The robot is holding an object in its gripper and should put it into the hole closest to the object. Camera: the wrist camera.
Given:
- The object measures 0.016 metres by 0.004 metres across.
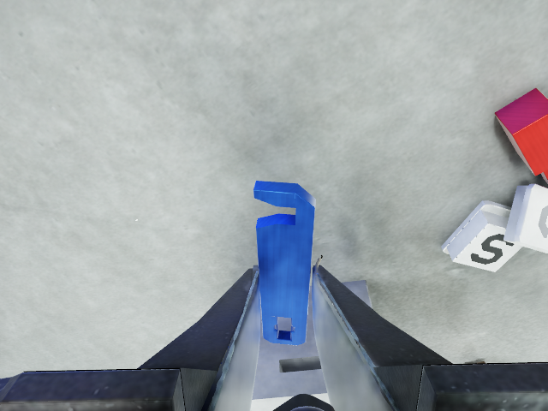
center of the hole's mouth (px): (300, 364)
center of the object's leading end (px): (284, 339)
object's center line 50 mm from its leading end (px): (284, 254)
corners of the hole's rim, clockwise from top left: (279, 359), (321, 355), (323, 368), (279, 372)
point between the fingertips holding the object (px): (284, 281)
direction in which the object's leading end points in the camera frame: [0.02, 0.72, 0.69]
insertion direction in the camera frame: [0.14, 0.74, 0.66]

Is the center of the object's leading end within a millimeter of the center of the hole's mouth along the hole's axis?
no
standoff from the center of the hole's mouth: 19.4 mm
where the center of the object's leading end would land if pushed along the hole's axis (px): (290, 365)
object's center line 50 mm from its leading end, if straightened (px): (264, 251)

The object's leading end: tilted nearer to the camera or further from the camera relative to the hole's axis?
further

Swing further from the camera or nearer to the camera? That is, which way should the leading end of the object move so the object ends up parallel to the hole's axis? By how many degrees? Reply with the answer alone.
nearer, 3 deg

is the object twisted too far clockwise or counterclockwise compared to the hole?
clockwise

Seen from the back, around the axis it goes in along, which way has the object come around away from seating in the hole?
Clockwise

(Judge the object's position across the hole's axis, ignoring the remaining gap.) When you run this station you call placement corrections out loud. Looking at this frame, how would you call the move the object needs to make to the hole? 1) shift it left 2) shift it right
2

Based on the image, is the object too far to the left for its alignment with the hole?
Yes

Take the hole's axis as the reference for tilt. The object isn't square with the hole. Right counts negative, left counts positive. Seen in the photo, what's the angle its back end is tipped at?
-7°

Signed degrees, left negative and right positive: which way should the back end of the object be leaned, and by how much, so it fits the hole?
-7°

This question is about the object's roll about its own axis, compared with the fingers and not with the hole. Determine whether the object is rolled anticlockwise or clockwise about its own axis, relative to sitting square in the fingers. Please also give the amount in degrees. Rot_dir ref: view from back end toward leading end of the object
clockwise, 8 deg
